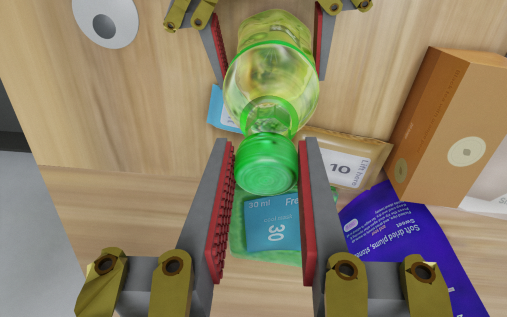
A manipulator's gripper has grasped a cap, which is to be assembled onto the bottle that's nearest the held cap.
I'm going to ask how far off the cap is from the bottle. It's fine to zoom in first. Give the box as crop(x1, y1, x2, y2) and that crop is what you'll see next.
crop(200, 110, 300, 210)
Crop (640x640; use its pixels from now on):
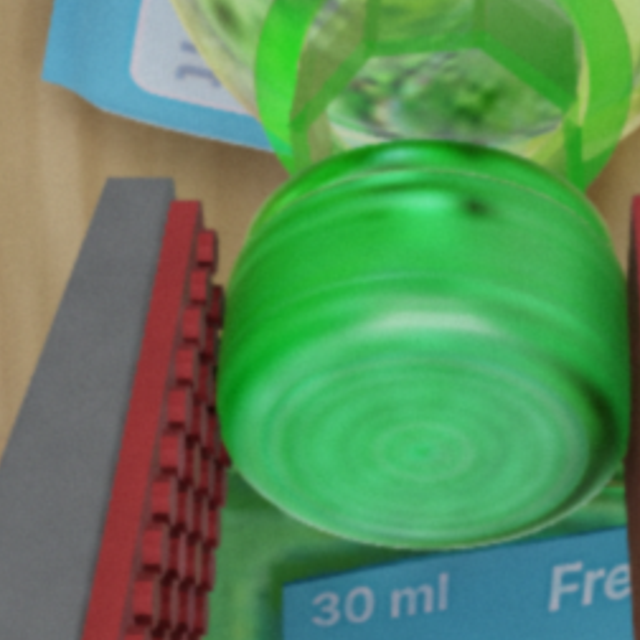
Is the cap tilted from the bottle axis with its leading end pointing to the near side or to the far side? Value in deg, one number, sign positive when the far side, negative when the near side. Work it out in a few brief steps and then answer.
Leading end at [428, 266]
10 mm back along its center line: [425, 371]
If it were straight, that would be at [424, 341]
The difference has a component of 33.1 px to the far side
At about 11.44 px/mm, that's 33.1 / 11.44 = 2.9 mm
Its back end leans asin(2.9 / 10) = 17° that way, so its leading end points to the near side
So: -17
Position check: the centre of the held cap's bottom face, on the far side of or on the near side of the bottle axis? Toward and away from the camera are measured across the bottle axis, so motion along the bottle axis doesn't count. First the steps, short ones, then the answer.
Leading end at [428, 266], bottle at [438, 166]
Gap along the axis ≈ 11.4 mm
Pushed straight on, it lands at [432, 190]
Its miss has a component of 24.2 px to the far side
Scale that way ≈ 10.9 px/mm
Offset = 24.2 / 10.9 = 2.2 mm
So: Far side
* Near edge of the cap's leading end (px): [436, 135]
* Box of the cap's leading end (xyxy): [243, 135, 616, 379]
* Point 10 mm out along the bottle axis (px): [434, 231]
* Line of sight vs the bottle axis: 29°
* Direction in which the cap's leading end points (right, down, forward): [0.05, -0.77, 0.63]
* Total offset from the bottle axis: 2.3 mm
